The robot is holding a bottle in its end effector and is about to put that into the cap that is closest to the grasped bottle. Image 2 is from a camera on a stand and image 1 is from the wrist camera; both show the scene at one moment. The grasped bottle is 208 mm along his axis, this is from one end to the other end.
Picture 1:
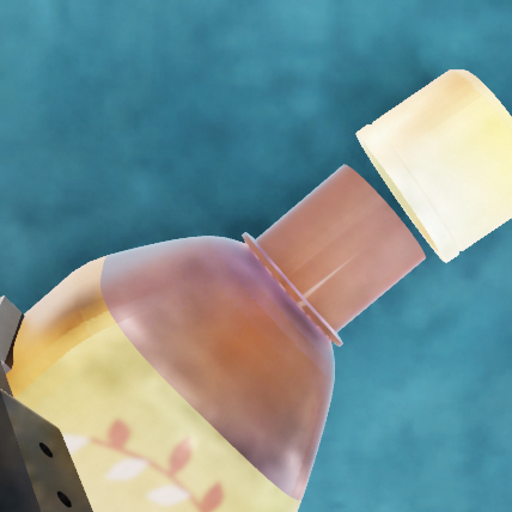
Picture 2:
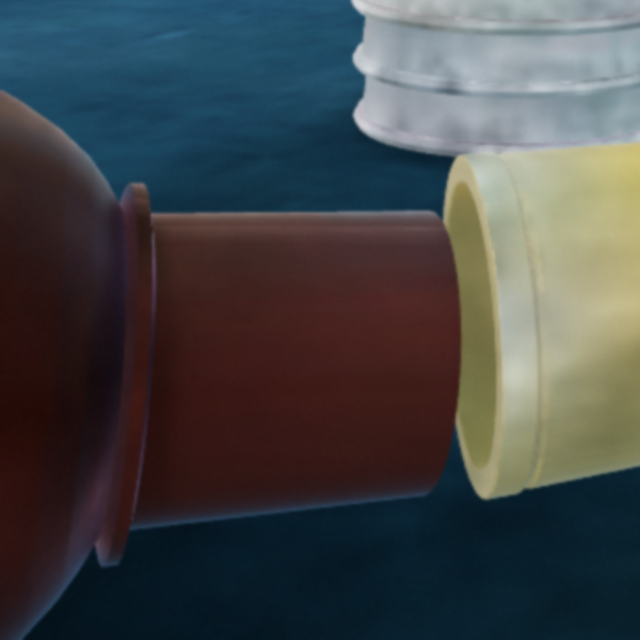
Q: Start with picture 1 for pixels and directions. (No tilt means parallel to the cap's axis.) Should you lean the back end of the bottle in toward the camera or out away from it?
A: away
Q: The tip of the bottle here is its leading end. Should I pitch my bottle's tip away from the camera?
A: No.
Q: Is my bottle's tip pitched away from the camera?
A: Yes.
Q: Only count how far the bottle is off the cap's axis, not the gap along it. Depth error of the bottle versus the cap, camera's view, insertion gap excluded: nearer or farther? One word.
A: farther
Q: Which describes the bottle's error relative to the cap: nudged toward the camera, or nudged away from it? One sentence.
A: It's nudged away from the camera.
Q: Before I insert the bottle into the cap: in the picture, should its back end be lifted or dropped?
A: Lifted
